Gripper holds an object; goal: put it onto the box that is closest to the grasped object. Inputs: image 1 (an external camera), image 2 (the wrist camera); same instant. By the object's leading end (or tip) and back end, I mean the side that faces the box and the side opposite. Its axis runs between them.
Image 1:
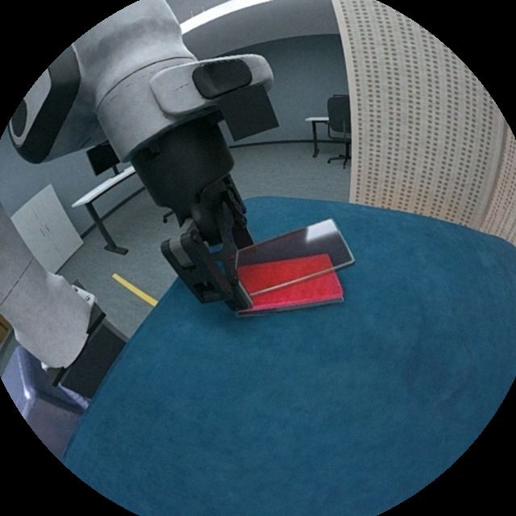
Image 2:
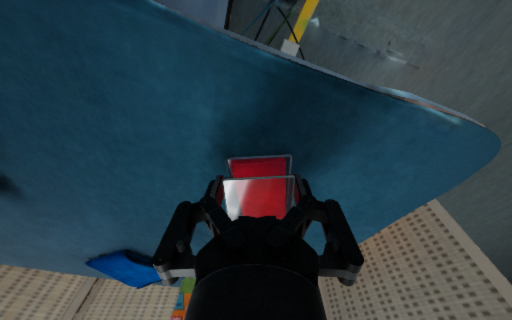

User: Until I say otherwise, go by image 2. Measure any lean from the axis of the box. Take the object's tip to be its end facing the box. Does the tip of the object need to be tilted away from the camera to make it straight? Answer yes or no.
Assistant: no

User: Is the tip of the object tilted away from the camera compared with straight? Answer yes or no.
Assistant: yes

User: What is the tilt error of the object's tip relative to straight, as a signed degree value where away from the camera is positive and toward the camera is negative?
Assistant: +16°

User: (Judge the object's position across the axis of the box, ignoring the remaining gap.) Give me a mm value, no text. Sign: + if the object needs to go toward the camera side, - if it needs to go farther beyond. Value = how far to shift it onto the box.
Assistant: 3.3
